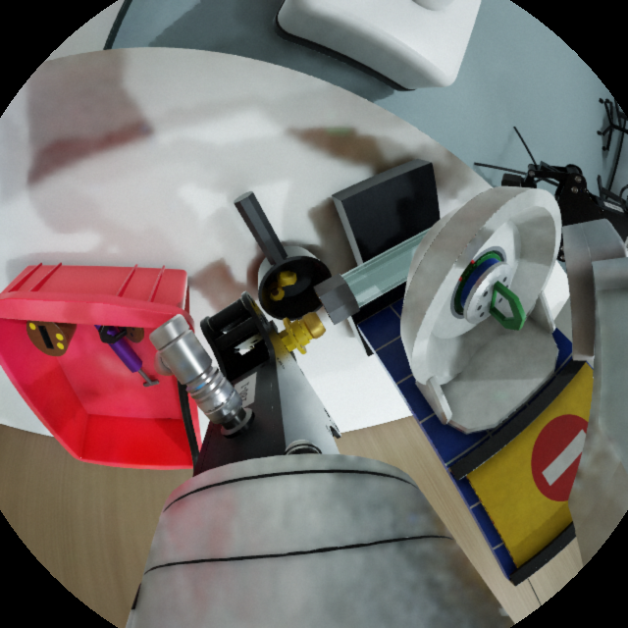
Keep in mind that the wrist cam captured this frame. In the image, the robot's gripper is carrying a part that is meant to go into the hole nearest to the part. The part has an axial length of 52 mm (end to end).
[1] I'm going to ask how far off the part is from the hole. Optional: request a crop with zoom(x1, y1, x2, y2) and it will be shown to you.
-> zoom(260, 270, 360, 370)
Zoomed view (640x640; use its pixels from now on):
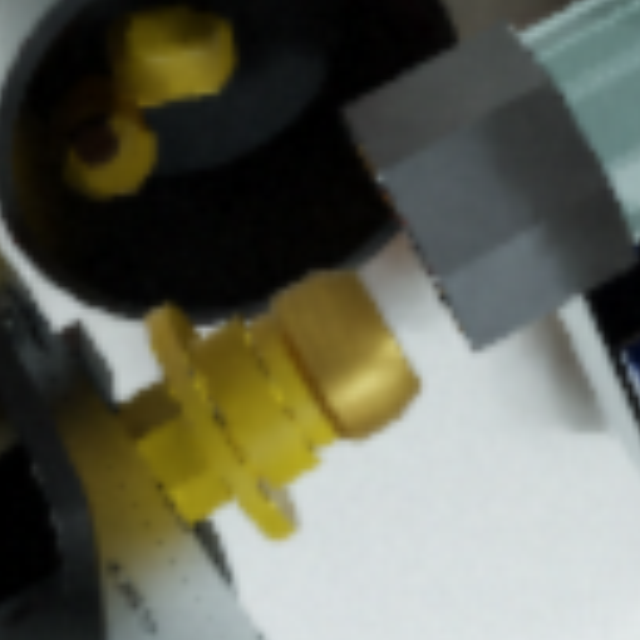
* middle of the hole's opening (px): x=407, y=234
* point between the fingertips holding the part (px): x=85, y=473
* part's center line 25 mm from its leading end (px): x=187, y=444
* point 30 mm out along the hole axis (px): x=163, y=370
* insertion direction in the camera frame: [0.87, -0.49, -0.03]
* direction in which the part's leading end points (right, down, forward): [0.87, -0.50, -0.02]
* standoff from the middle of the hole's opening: 6 mm
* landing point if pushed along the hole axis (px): x=442, y=298
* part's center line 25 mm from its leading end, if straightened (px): x=185, y=440

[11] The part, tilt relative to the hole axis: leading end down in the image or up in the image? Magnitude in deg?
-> up, 1°

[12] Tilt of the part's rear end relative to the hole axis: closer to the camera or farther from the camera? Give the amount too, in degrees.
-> closer, 1°

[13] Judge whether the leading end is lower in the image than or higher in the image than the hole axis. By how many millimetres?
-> lower, 8 mm

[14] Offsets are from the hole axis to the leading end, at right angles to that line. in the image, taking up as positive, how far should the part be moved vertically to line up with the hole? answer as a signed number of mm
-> +8 mm
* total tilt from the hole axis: 1°
